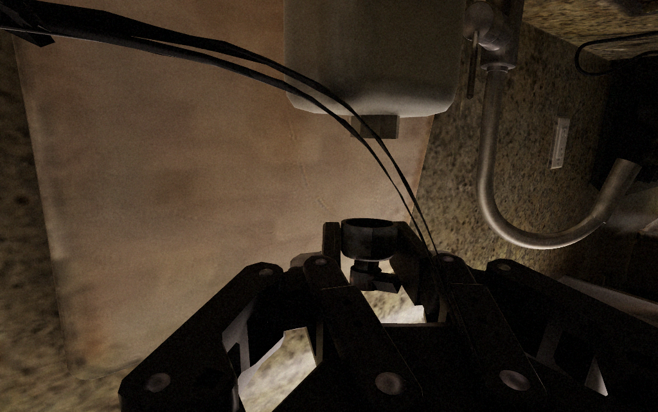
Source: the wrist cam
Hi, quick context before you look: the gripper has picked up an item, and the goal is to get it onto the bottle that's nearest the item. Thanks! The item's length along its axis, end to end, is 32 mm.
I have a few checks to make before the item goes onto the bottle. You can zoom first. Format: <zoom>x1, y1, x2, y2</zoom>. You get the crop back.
<zoom>250, 30, 520, 300</zoom>
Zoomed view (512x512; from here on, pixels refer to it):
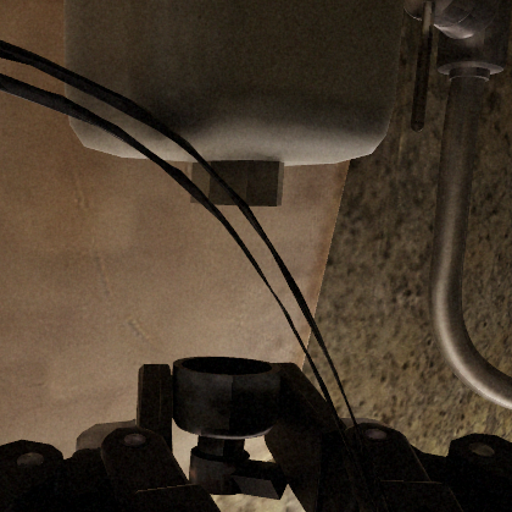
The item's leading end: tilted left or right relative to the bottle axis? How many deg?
Right, 1°
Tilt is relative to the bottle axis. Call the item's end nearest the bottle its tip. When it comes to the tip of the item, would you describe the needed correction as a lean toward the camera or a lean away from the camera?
Toward
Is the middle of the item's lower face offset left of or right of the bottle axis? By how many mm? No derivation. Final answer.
0 mm
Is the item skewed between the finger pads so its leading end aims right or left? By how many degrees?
Right, 3°
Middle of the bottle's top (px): [236, 204]
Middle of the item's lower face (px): [226, 363]
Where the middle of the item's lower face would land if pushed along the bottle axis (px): [236, 203]
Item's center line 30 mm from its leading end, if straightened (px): [219, 481]
